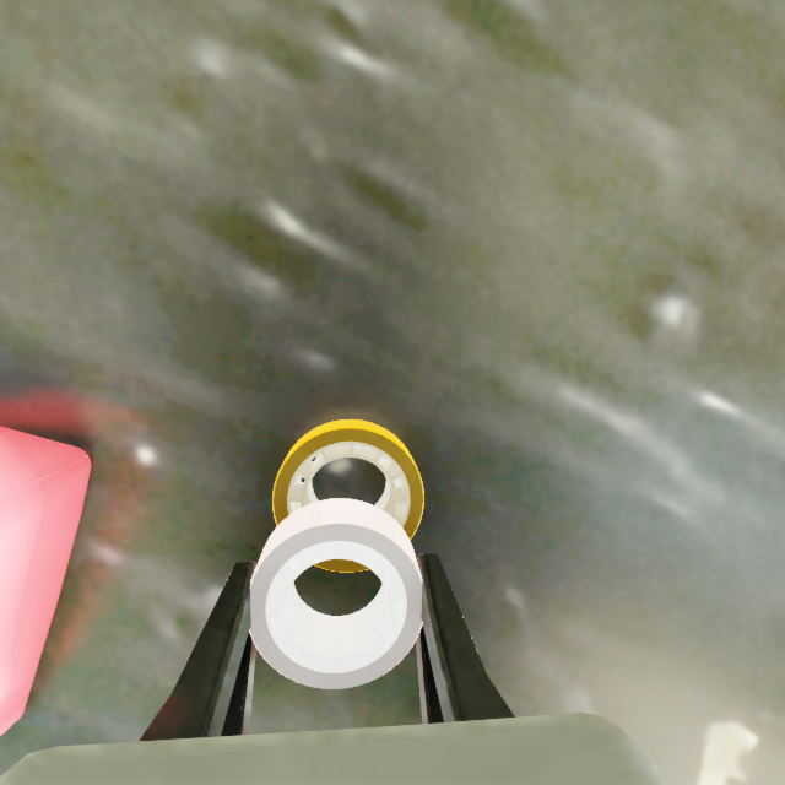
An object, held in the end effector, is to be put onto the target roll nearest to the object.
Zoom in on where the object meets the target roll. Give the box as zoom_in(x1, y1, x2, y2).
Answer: zoom_in(90, 295, 580, 785)
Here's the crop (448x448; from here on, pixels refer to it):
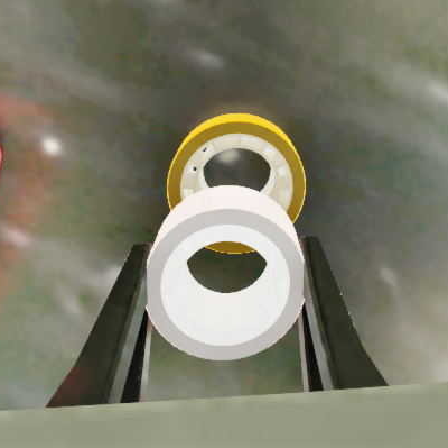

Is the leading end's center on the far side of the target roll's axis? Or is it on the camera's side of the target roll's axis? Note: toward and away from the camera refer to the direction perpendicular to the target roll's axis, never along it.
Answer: Far side

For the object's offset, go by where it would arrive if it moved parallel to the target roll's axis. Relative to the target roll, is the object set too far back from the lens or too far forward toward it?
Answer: Too far back from the lens, 20.1 mm.

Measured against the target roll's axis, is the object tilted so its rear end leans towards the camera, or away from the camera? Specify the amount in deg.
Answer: 0°

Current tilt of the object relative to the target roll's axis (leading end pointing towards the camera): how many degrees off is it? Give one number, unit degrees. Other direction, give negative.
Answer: 0
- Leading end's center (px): (227, 254)
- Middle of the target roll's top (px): (237, 188)
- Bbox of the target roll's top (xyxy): [166, 120, 305, 254]
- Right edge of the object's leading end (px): (298, 253)
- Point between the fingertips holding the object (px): (227, 247)
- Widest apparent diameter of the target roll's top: 139 px
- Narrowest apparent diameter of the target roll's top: 133 px
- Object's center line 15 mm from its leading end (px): (226, 281)
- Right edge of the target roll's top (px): (306, 188)
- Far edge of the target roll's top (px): (235, 254)
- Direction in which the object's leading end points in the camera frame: [-0.09, -0.12, 0.99]
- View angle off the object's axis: 28°
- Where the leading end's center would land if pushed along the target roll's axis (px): (227, 250)
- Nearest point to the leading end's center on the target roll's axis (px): (237, 191)
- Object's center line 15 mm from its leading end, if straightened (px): (226, 281)
